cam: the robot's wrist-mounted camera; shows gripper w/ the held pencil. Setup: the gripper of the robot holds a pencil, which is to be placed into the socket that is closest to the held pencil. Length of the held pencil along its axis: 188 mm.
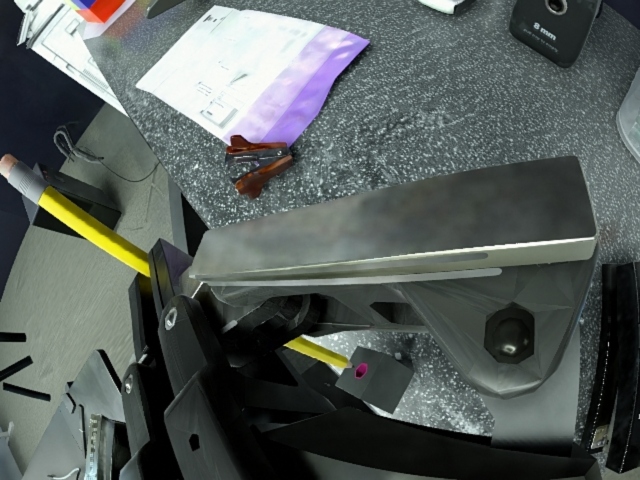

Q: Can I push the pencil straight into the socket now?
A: Not yet. Tilt the pencil's rear end 5.3° up in the image and 21.5° away from the camera, pivoting on its leading end. Then slide it straight in.
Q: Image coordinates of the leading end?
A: (354, 367)
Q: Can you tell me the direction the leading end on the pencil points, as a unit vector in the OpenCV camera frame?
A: [0.62, 0.52, 0.59]
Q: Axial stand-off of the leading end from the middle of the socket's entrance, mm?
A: 5.3 mm
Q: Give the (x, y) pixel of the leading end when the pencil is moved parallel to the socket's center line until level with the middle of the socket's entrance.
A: (360, 370)
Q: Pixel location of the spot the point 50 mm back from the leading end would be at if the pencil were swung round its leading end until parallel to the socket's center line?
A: (285, 324)
